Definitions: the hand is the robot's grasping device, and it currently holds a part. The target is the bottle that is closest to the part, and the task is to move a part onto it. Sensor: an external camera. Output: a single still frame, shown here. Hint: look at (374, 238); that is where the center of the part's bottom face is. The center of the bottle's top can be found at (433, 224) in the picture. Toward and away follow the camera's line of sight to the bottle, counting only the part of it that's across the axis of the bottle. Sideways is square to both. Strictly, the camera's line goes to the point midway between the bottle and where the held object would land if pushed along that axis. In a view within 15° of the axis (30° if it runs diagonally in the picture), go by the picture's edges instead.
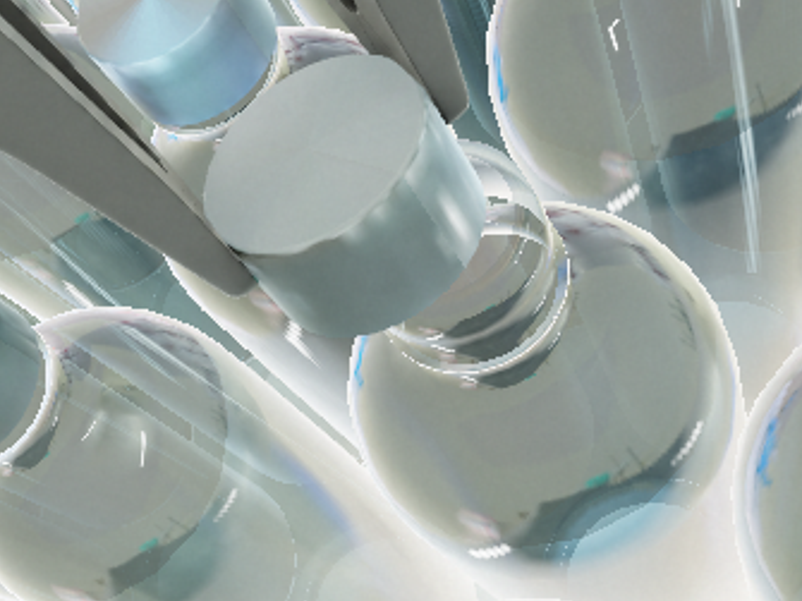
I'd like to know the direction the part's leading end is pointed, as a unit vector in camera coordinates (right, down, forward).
[0.52, 0.50, 0.69]

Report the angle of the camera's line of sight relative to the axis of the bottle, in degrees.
33.5

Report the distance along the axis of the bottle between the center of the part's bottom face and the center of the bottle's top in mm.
6.0 mm

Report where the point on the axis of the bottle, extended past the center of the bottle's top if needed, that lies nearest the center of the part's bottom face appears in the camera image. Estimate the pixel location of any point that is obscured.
(419, 200)

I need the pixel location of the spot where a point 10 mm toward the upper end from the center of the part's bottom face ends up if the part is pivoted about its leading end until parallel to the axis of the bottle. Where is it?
(345, 197)

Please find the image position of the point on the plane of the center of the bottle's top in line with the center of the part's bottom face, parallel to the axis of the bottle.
(390, 260)

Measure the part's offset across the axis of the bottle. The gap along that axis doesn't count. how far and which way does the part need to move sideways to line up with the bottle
6.9 mm right

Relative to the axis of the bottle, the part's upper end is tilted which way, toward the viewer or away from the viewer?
away

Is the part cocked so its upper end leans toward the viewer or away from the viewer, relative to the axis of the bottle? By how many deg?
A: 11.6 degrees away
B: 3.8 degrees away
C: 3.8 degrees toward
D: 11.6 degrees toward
A
